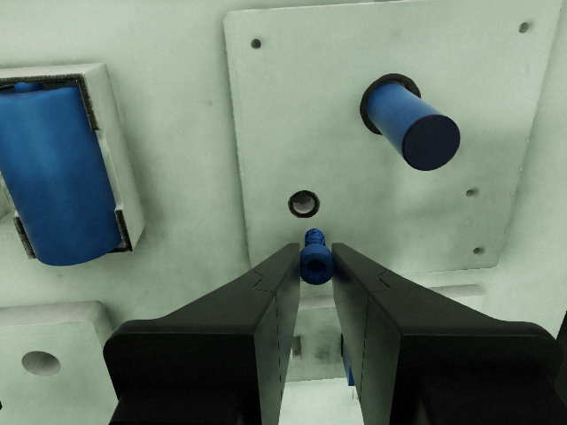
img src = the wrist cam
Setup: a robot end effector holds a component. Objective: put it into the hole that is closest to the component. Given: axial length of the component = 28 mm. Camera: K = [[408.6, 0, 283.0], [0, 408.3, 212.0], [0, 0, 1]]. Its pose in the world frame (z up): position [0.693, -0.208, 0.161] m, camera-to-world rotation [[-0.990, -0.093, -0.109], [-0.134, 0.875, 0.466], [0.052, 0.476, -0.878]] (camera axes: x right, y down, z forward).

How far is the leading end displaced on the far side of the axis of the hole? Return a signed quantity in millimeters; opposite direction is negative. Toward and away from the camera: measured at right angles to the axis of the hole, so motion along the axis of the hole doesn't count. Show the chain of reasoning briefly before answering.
Leading end at (314, 237), hole at (304, 204)
Gap along the axis ≈ 7.0 mm
Pushed straight in, it lands at (312, 228)
Its miss has a component of 25.3 px farther from the camera
Scale that way ≈ 2.12 px/mm
Offset = 25.3 / 2.12 = 11.9 mm
So: 11.9

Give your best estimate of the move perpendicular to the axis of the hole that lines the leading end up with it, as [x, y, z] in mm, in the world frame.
[5.3, -10.8, 0.0]

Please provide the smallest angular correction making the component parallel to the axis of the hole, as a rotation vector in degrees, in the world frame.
[-9, -7, 0]

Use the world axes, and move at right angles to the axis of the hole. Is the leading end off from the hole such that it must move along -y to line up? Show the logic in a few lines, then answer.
Move right ≈ -1.3 mm, along [-0.94, -0.34, 0.00]
Move farther from the camera ≈ -11.9 mm, along [-0.34, 0.94, 0.00]
y: -1.3 × -0.34 + -11.9 × 0.94 = -10.7 mm
So: Yes

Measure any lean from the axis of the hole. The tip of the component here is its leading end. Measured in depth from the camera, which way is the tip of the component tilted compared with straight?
Away from the camera

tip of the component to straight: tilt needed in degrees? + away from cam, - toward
-10°

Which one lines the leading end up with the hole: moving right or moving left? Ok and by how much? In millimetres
1.3 mm left

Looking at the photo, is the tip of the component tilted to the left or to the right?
To the right.
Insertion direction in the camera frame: [-0.05, -0.48, 0.88]
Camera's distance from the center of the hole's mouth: 16.5 cm
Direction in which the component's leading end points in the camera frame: [0.05, -0.33, 0.94]
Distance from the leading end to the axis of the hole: 12.0 mm
